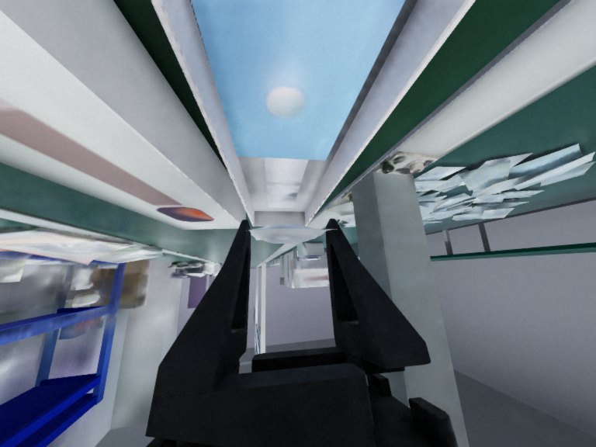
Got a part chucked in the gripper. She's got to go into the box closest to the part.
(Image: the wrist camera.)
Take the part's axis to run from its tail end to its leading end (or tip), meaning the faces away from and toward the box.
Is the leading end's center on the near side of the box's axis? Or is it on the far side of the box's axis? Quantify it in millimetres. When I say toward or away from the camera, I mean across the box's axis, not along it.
21.1 mm to the far side
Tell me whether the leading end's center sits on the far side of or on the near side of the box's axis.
Far side
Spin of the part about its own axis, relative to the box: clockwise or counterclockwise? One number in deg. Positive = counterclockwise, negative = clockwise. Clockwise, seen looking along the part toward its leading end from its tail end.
2
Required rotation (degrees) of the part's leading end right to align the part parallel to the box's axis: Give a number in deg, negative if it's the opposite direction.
-1
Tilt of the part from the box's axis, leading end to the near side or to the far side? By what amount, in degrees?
4 degrees to the near side
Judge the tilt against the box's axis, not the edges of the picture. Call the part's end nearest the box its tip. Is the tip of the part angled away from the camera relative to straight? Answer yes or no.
no
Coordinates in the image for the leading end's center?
[286, 228]
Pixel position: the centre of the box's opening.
[285, 190]
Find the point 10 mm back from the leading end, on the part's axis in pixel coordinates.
[286, 241]
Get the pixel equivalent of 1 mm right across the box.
1.4
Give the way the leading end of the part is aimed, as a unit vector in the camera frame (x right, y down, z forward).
[-0.01, -0.99, 0.16]
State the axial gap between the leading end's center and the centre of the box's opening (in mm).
22.9
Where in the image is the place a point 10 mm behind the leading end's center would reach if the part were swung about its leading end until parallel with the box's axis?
[286, 241]
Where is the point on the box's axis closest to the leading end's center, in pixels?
[286, 221]
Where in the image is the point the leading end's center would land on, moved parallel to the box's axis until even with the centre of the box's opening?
[285, 200]
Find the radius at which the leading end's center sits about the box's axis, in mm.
21.1
